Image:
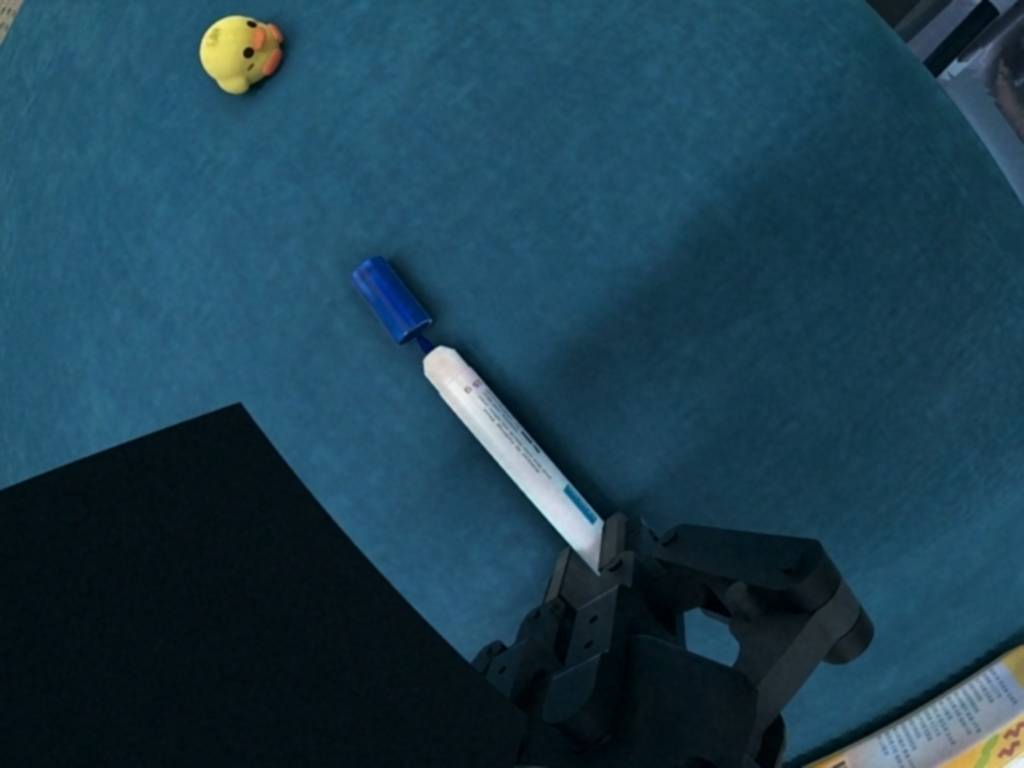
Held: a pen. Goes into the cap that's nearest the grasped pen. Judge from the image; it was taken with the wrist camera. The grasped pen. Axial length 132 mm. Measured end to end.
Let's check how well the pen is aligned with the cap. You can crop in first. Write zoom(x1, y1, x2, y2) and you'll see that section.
zoom(370, 290, 470, 390)
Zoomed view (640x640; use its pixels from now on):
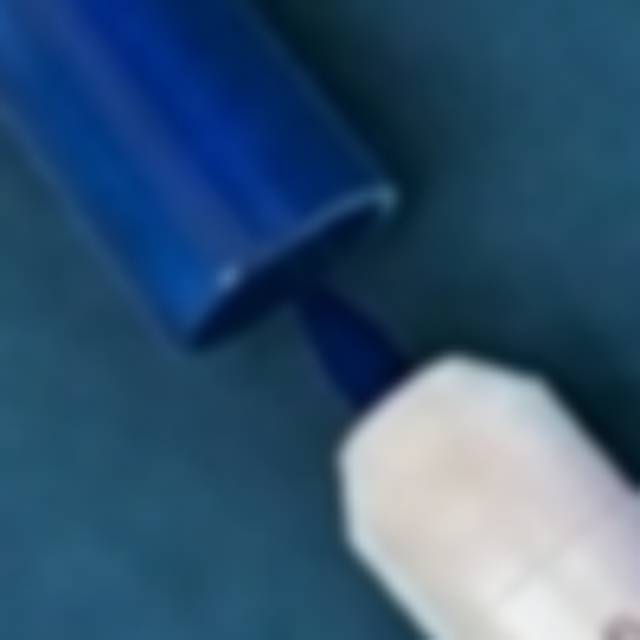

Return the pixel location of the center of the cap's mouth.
(286, 276)

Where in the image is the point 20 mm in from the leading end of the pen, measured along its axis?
(541, 575)

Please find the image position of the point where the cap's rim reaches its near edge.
(271, 256)

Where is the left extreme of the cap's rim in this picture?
(186, 352)

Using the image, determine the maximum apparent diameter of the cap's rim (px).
250 px

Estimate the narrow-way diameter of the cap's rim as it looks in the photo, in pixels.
47 px

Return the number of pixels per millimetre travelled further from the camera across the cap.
3.4

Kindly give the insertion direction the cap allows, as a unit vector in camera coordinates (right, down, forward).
[-0.61, -0.79, 0.00]

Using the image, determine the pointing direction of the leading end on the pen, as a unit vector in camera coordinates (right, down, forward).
[-0.65, -0.76, 0.02]

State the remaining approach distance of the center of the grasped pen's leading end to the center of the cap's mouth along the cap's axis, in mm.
1.8 mm

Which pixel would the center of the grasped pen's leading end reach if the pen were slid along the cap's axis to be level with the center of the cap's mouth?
(285, 268)
